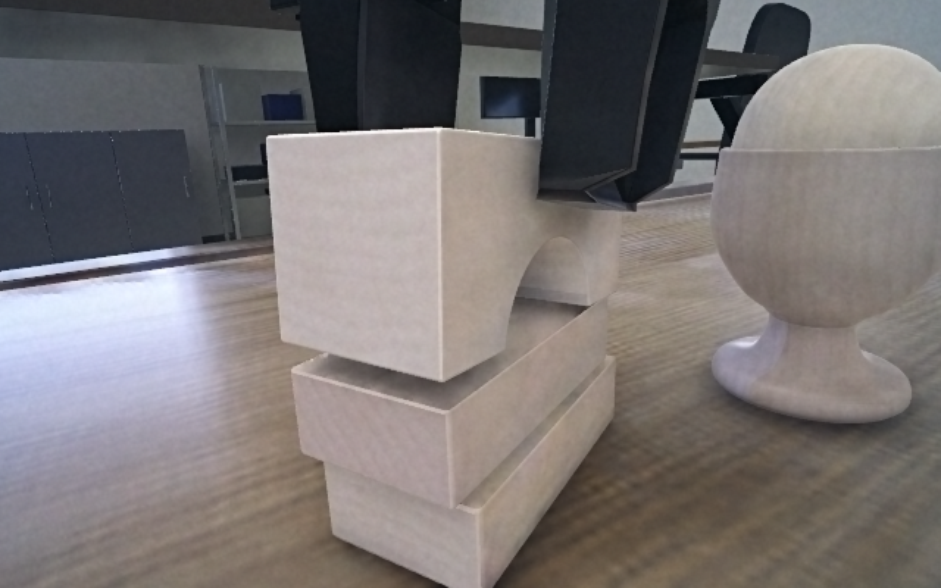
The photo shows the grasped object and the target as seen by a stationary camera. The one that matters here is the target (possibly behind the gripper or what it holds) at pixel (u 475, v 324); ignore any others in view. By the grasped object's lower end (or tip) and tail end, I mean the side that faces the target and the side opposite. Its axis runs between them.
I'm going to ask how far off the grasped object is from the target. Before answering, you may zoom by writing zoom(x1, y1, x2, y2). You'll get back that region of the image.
zoom(310, 40, 820, 550)
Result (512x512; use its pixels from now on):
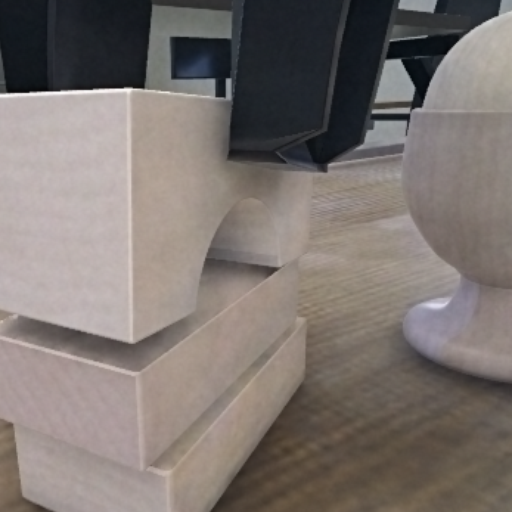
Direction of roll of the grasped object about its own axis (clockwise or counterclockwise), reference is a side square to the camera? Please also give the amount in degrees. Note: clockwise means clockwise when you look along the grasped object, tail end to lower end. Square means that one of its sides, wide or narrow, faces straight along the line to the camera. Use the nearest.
Clockwise, 32°
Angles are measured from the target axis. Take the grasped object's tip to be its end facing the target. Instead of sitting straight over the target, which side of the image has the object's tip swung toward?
Left
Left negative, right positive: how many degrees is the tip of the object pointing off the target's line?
-2°
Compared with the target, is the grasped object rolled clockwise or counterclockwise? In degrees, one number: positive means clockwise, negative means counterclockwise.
1
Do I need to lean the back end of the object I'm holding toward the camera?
Yes.
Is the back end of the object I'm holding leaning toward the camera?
No.
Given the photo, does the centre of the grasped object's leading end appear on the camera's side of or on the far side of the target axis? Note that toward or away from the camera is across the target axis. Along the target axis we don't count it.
Camera's side
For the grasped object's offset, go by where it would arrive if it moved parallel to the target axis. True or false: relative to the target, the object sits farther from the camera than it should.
False
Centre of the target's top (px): [165, 285]
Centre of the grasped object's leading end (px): [169, 274]
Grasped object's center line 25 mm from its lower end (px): [169, 128]
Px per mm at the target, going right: 5.6
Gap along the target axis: 2.5 mm
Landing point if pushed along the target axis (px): [169, 288]
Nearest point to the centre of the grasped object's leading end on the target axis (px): [165, 272]
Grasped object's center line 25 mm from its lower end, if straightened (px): [164, 128]
